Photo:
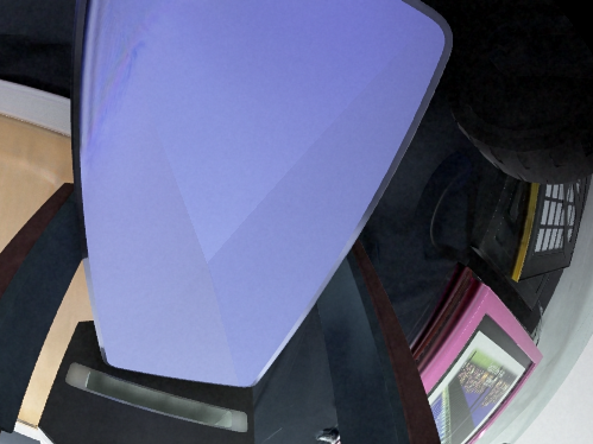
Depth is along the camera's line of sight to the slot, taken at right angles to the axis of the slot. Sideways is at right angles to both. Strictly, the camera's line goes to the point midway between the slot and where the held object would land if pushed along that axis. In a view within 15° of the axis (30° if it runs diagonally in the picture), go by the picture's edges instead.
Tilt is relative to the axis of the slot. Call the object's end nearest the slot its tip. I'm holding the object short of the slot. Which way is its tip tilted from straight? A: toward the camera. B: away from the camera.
B
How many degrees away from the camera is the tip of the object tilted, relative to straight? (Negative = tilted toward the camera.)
12.3°
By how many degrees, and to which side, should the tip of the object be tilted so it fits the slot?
10.2° to the left
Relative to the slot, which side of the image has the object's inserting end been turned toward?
Right
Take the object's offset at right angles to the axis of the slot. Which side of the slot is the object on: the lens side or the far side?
the far side
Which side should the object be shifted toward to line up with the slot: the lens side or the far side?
the lens side
